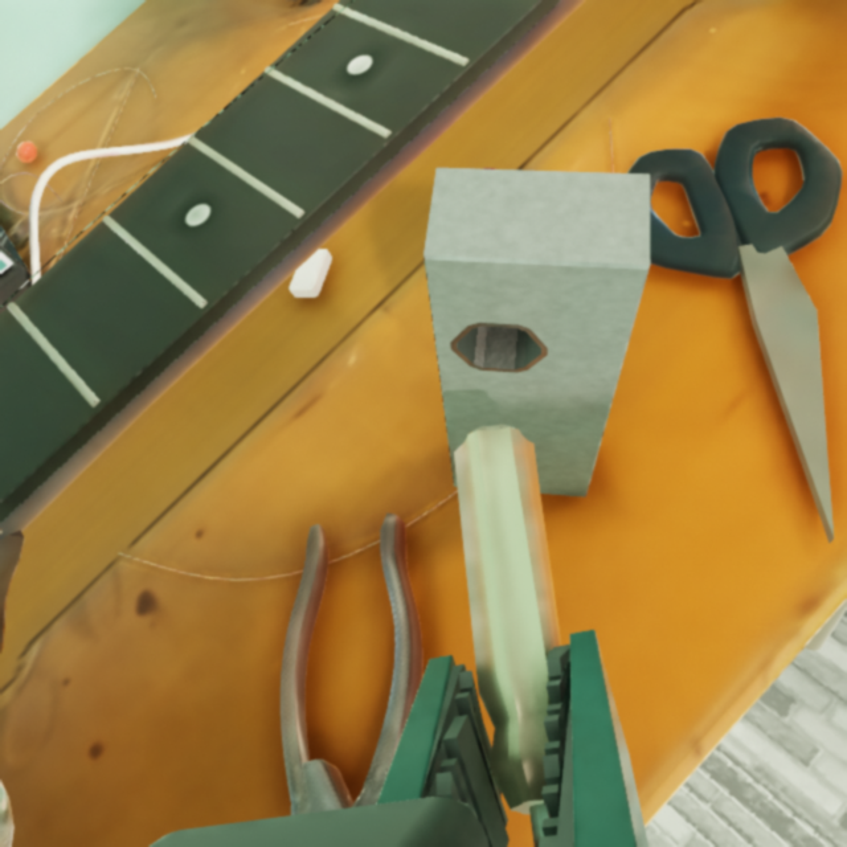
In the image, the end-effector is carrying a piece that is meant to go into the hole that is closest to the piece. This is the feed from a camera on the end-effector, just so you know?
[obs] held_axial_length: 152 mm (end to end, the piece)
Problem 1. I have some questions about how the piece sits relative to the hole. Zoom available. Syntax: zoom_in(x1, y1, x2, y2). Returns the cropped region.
zoom_in(210, 180, 720, 690)
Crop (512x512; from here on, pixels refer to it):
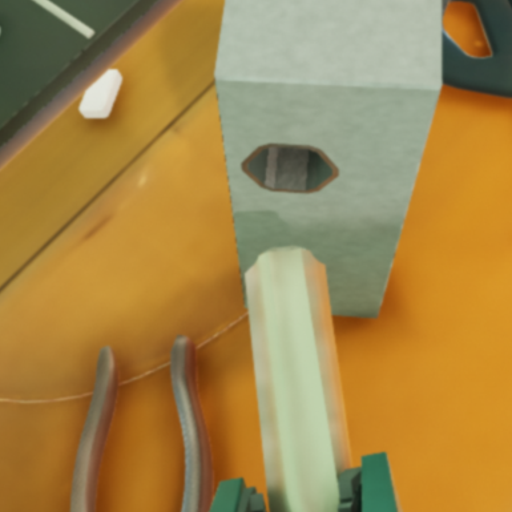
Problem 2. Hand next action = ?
Tilt the piece's back end 10 degrees left and 12 degrees farther from the camera, pivoting on its leading end. Shift the piece 1.7 mm closer to the camera. Then slide it straight in.
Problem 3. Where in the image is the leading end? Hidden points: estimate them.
x=283, y=260
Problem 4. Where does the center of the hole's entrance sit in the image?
x=289, y=169
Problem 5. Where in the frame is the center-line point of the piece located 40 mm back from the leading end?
x=309, y=450
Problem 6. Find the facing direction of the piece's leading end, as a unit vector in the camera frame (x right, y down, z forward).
[-0.06, -0.79, 0.61]
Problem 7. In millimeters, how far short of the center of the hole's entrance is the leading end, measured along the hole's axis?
20.0 mm
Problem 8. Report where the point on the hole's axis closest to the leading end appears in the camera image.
x=282, y=256
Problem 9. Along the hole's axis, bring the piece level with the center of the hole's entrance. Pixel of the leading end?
x=291, y=173
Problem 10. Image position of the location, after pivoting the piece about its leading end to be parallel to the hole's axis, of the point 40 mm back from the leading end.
x=265, y=463
